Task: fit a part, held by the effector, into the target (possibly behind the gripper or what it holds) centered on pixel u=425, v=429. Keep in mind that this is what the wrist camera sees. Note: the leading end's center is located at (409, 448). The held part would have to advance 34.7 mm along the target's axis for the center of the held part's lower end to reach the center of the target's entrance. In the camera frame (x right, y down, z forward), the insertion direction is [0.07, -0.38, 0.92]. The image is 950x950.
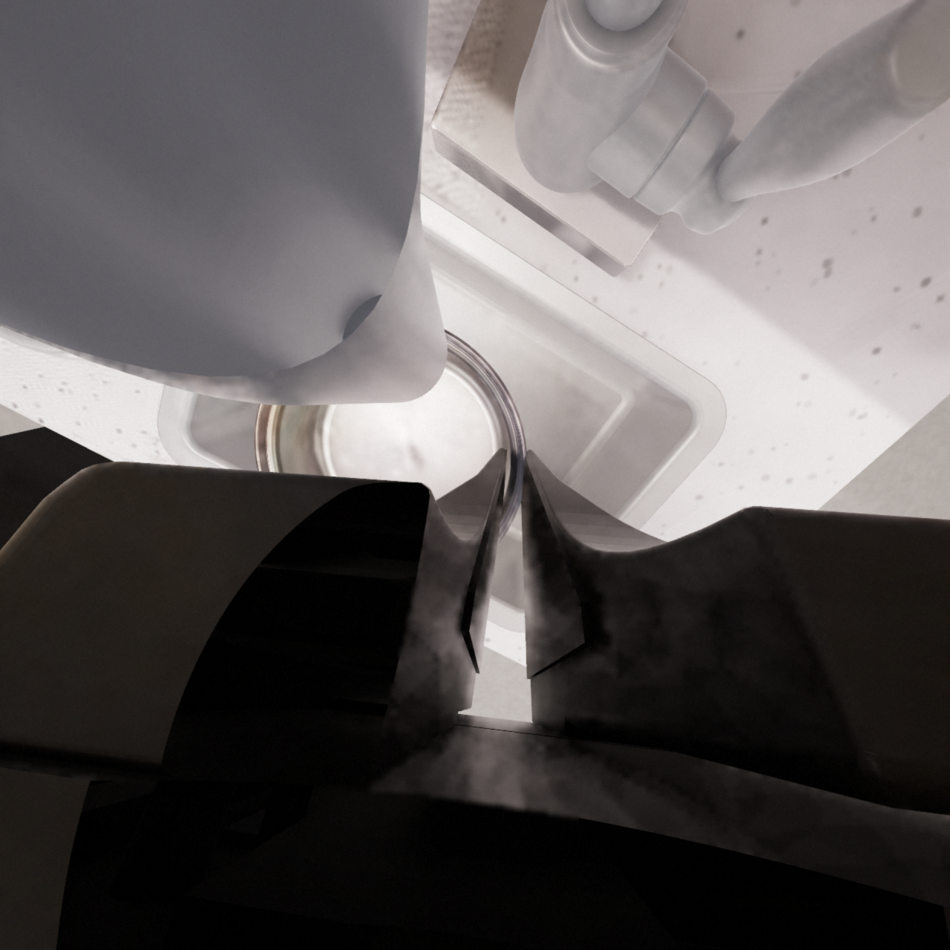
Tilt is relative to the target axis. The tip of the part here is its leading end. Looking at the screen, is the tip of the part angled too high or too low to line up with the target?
Too low
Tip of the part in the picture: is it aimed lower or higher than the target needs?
lower
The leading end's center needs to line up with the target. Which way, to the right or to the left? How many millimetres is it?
0 mm
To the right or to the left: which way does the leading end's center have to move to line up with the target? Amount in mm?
0 mm
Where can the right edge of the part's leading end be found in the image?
(503, 451)
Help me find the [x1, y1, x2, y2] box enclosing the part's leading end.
[319, 350, 503, 535]
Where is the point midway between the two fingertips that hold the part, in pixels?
(513, 457)
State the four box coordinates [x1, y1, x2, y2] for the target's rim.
[177, 118, 712, 622]
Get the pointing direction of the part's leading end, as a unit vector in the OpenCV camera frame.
[0.10, -0.24, 0.96]
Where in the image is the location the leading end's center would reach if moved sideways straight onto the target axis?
(410, 450)
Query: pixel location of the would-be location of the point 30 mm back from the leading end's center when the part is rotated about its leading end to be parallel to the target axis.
(389, 474)
